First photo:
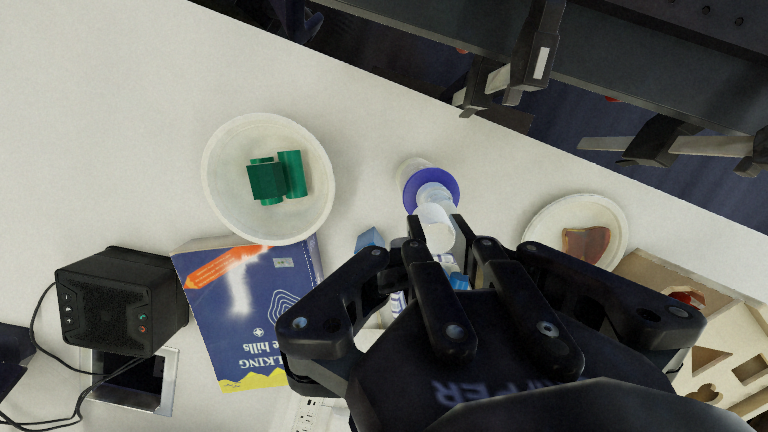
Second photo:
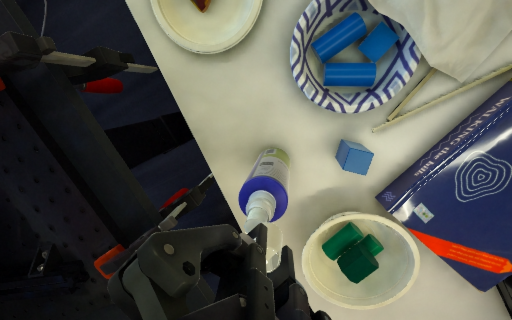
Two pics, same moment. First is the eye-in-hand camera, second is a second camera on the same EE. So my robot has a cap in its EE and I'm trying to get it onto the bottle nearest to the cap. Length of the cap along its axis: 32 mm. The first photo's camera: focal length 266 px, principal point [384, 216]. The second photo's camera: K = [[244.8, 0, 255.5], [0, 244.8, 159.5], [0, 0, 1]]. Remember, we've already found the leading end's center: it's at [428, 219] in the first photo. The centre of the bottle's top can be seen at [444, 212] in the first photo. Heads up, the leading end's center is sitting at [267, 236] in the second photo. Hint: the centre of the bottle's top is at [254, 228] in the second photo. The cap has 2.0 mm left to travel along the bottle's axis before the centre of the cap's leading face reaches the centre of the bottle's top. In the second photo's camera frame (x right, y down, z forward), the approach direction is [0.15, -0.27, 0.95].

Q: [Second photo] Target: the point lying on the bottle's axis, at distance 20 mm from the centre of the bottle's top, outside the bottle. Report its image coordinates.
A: [250, 242]

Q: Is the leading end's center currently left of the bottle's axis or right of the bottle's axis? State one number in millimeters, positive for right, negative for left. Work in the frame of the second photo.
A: +11.7

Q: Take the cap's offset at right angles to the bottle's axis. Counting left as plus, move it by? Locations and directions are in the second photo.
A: 11.7 mm

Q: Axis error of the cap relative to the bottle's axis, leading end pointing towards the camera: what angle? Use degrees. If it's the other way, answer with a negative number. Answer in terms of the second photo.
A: -4

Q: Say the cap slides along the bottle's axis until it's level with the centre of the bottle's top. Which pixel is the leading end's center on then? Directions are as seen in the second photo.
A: [267, 234]

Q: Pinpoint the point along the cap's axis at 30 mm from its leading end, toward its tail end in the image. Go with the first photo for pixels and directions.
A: [437, 237]

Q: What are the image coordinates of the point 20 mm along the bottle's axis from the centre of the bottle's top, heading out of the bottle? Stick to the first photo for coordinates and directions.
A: [451, 221]

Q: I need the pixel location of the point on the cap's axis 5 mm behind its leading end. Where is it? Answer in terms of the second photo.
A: [267, 239]

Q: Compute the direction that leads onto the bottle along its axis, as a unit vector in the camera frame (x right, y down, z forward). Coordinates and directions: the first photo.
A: [0.00, -0.28, 0.96]

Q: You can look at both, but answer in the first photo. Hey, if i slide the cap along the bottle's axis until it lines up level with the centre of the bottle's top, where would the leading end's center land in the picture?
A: [428, 218]

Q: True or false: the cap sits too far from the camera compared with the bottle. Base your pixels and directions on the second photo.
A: True

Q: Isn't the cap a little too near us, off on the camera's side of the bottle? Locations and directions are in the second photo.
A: No

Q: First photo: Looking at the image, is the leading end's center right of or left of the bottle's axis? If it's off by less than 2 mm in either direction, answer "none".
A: Left

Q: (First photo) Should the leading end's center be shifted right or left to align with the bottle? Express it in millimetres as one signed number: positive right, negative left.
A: +11.2

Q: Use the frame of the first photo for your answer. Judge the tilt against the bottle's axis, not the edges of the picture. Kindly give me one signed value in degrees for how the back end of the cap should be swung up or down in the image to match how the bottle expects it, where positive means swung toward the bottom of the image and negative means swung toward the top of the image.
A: -4°

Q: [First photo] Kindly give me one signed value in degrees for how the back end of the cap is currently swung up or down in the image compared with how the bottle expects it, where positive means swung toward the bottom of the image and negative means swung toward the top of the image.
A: +4°
